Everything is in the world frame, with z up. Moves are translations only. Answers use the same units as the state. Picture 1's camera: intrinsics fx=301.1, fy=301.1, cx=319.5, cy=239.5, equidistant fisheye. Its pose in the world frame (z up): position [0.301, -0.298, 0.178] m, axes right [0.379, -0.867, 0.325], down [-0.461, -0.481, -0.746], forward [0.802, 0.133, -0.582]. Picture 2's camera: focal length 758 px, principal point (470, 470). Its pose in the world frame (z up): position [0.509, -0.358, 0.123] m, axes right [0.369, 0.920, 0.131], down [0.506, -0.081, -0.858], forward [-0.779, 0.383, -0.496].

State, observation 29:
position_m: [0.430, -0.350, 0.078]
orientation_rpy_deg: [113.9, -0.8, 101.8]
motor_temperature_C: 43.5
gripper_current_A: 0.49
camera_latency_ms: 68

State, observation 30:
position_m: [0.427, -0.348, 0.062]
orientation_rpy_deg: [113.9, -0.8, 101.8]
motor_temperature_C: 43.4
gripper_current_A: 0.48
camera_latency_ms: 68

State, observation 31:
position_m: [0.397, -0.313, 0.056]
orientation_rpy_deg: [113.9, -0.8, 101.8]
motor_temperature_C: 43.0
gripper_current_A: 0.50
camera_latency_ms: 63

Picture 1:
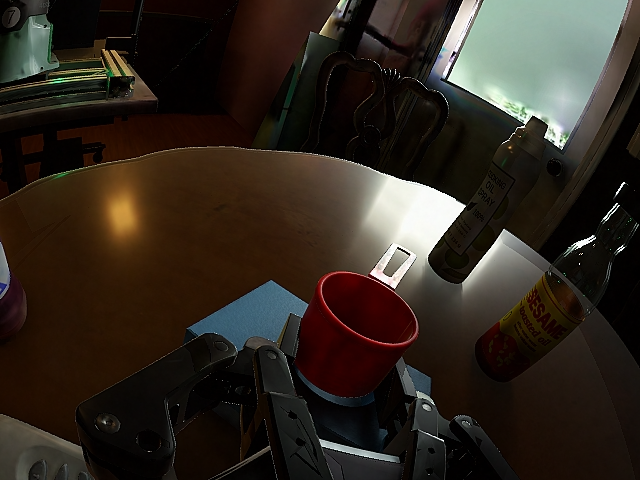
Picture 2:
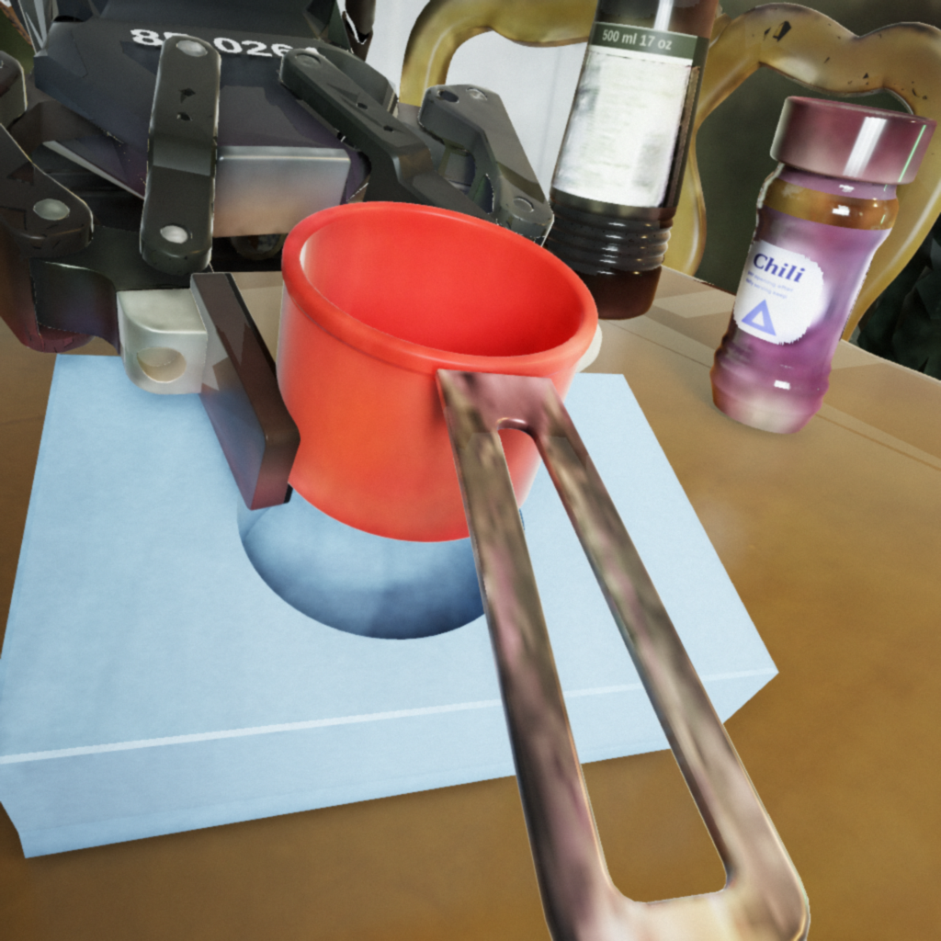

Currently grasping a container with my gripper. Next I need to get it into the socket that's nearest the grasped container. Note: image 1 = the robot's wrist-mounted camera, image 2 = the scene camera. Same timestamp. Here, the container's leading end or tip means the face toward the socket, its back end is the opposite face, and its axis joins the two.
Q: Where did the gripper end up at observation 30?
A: [0.427, -0.348, 0.062]

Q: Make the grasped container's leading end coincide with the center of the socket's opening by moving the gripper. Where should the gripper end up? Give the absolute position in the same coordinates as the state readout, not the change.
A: [0.401, -0.317, 0.044]

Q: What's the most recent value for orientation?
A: [113.9, -0.8, 101.8]

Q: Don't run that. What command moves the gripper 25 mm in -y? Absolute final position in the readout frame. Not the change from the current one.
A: [0.397, -0.338, 0.056]
